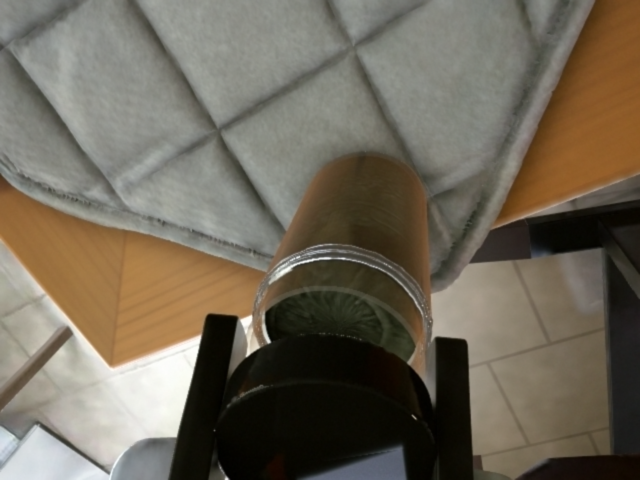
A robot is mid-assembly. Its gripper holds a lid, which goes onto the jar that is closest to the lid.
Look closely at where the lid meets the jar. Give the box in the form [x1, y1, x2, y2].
[140, 100, 520, 480]
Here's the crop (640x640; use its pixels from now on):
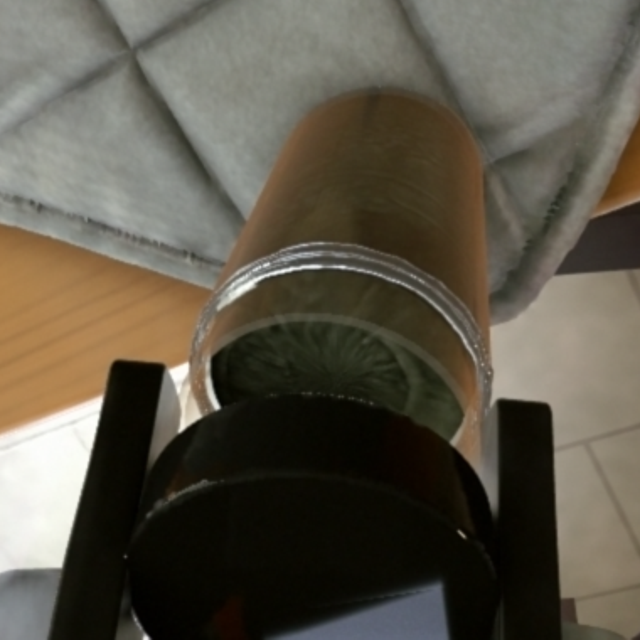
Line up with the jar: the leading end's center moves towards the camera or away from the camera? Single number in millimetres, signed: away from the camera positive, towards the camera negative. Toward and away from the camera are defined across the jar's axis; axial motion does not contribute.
-8.9
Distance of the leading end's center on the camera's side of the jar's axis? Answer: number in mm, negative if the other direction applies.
-8.9
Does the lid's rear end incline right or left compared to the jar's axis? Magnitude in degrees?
right, 5°
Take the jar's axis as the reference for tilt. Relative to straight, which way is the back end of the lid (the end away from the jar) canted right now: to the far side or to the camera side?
Far side
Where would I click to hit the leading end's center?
(315, 523)
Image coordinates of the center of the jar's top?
(324, 443)
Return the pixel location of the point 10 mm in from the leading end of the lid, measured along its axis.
(309, 589)
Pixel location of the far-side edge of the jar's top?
(302, 550)
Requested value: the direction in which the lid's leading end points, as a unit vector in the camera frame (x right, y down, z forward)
[0.08, -0.52, 0.85]
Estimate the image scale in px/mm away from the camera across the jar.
5.9
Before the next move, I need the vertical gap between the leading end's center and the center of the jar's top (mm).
5.2 mm
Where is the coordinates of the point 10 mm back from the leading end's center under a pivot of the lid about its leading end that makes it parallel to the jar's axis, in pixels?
(303, 585)
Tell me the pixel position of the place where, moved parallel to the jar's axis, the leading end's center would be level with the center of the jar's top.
(321, 494)
